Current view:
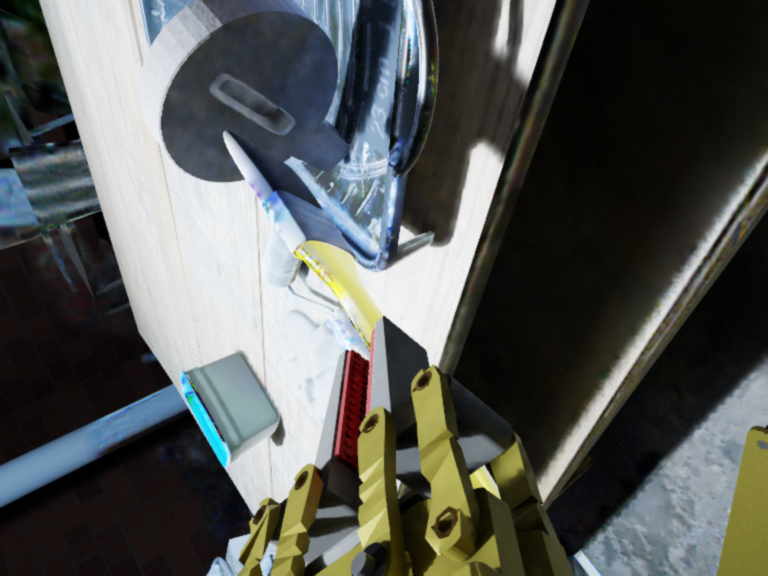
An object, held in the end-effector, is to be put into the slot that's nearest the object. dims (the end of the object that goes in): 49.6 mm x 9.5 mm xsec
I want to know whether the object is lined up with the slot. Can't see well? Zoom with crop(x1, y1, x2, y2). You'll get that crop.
crop(130, 70, 460, 400)
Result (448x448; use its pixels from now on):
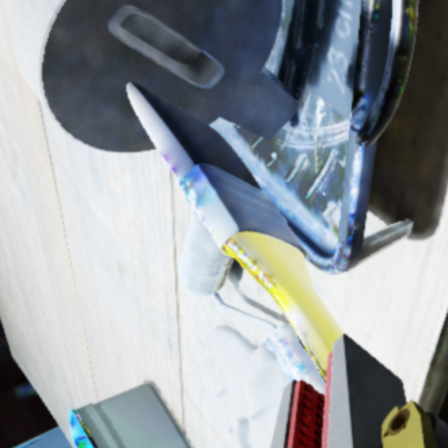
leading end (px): [173, 110]
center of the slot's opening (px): [171, 50]
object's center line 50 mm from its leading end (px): [241, 213]
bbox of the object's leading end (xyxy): [127, 82, 212, 133]
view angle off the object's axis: 51 degrees
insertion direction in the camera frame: [-0.58, -0.73, 0.35]
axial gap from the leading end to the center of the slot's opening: 14.8 mm
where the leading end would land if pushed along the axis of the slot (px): [152, 83]
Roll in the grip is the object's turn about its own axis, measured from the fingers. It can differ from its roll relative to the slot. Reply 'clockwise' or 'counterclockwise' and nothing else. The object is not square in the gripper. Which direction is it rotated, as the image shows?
clockwise
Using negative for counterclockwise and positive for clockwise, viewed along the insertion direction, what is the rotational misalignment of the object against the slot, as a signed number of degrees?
+2°
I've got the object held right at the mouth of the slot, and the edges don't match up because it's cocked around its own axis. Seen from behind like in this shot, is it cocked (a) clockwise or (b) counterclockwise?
a
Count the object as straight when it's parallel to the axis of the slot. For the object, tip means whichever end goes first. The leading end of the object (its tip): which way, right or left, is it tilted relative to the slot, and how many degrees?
Right, 4°
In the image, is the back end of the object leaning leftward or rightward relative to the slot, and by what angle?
Leftward, 4°
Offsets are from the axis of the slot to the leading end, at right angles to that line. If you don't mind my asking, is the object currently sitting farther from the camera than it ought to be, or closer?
farther
